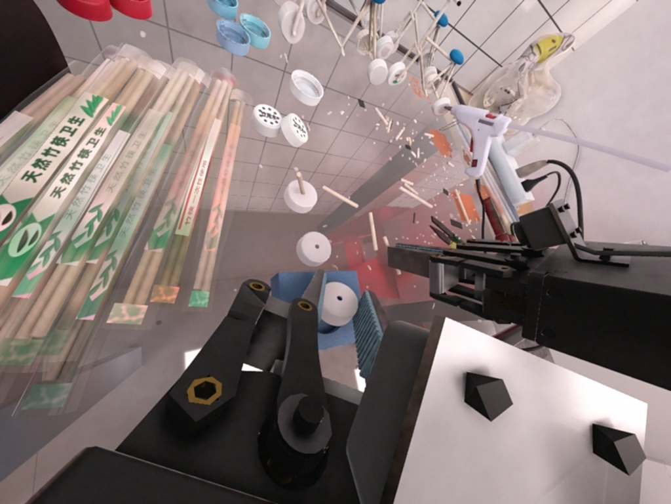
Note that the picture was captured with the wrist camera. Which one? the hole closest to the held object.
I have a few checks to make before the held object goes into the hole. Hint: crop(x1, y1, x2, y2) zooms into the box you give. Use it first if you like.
crop(270, 260, 380, 370)
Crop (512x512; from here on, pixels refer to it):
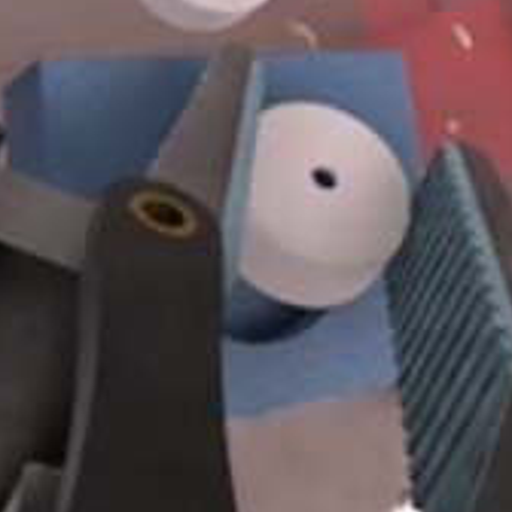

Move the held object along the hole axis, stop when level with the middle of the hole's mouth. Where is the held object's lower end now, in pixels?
(279, 221)

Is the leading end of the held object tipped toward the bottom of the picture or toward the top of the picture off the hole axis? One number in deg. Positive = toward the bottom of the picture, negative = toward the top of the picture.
+25

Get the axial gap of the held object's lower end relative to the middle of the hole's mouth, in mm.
6.6 mm

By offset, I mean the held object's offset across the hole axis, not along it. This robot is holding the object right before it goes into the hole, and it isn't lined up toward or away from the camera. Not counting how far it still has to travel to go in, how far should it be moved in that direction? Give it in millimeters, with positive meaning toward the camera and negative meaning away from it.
+3.5 mm

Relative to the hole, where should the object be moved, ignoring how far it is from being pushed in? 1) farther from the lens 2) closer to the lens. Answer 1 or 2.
2

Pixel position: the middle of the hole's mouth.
(262, 230)

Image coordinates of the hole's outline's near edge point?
(163, 251)

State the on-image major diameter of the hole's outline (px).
221 px

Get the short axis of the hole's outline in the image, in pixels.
190 px

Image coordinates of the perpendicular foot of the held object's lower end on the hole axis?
(281, 226)

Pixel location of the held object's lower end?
(298, 216)
